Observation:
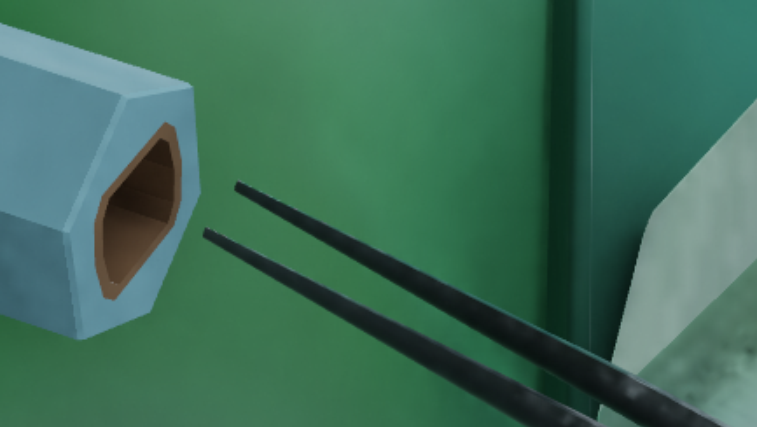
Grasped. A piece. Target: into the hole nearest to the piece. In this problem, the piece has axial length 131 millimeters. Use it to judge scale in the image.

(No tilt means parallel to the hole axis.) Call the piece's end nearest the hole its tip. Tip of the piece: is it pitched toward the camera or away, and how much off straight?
Toward, 11°
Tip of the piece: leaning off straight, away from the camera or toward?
Toward
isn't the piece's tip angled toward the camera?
yes
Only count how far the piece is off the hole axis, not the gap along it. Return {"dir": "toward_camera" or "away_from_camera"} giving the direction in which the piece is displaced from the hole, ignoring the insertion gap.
{"dir": "toward_camera"}
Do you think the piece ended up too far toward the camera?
Yes
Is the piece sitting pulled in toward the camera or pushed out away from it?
Pulled in toward the camera, 7.6 mm.
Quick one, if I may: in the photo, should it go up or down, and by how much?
Down, 2.7 mm
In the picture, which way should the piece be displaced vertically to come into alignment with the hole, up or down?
Down
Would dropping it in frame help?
Yes
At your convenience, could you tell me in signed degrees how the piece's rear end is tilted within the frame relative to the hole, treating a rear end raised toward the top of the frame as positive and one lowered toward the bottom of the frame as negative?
-10°
